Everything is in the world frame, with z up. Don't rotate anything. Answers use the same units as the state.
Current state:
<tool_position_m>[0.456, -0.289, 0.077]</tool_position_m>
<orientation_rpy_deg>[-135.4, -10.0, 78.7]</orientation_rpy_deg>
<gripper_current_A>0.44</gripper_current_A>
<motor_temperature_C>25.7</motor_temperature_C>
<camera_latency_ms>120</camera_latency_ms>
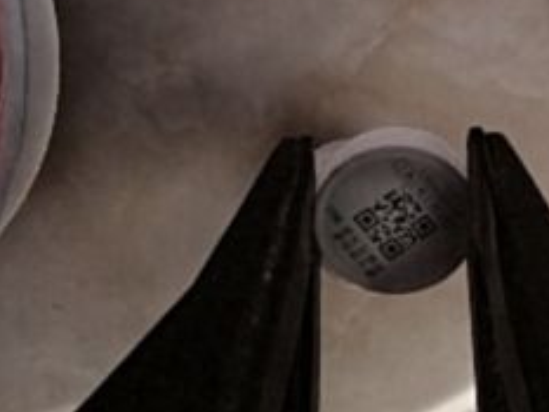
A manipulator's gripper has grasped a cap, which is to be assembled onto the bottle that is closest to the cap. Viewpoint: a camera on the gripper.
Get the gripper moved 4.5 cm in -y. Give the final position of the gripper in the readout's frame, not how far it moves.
[0.456, -0.334, 0.077]
